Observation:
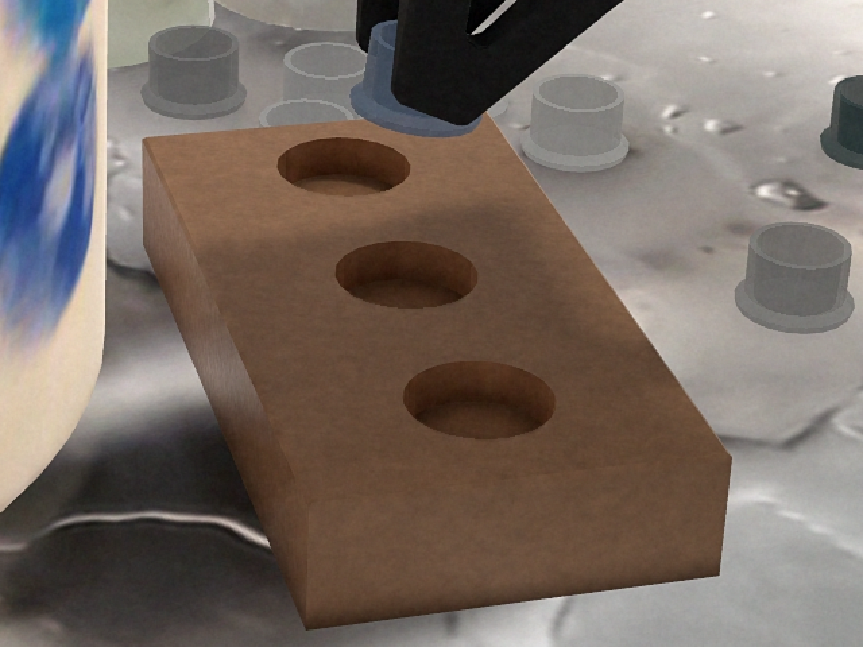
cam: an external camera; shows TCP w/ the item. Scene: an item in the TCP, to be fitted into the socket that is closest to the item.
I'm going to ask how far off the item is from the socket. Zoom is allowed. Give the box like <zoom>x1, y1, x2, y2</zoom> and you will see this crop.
<zoom>160, 0, 550, 390</zoom>
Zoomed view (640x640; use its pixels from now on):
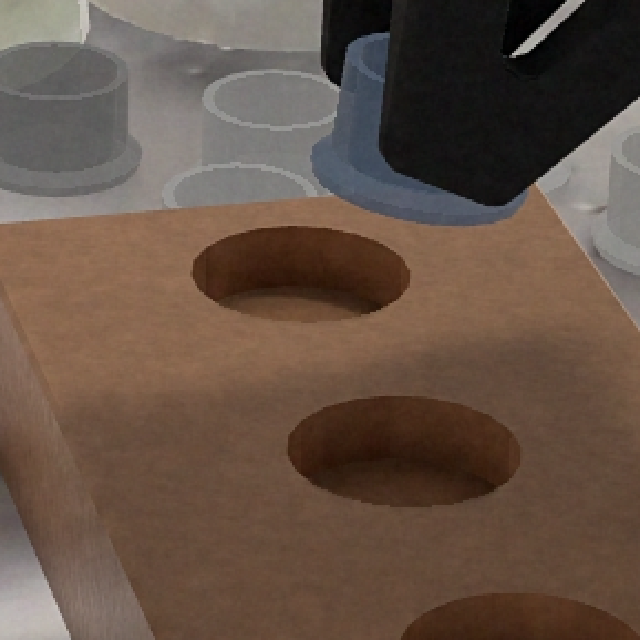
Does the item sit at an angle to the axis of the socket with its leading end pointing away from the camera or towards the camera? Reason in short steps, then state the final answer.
Leading end at (417, 183)
10 mm back along its center line: (434, 94)
If it were straight, that would be at (421, 95)
The difference has a component of 2.6 px away from the camera
At about 3.94 px/mm, that's 2.6 / 3.94 = 0.7 mm
Its tail end leans asin(0.7 / 10) = 4° that way, so its leading end points towards the camera
Final answer: Towards
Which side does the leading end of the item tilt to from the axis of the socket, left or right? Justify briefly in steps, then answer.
Leading end at (417, 183)
10 mm back along its center line: (434, 94)
If it were straight, that would be at (421, 95)
The difference has a component of 12.6 px right
At about 9.76 px/mm, that's 12.6 / 9.76 = 1.3 mm
Its tail end leans asin(1.3 / 10) = 7° that way, so its leading end points left
Final answer: Left
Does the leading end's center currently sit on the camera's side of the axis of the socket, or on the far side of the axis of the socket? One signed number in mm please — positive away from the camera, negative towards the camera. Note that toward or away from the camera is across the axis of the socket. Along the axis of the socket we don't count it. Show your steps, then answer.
Leading end at (417, 183), socket at (404, 450)
Gap along the axis ≈ 30.3 mm
Pushed straight in, it lands at (406, 442)
Its miss has a component of 7.5 px away from the camera
Scale that way ≈ 4.41 px/mm
Offset = 7.5 / 4.41 = 1.7 mm
Final answer: 1.7
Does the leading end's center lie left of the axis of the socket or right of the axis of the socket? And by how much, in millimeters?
Right, 0.2 mm
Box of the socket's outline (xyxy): [287, 396, 521, 506]
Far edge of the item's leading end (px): (418, 144)
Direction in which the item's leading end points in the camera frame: [-0.17, 0.89, 0.42]
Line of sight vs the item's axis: 69°
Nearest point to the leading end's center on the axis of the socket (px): (415, 190)
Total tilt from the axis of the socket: 8°
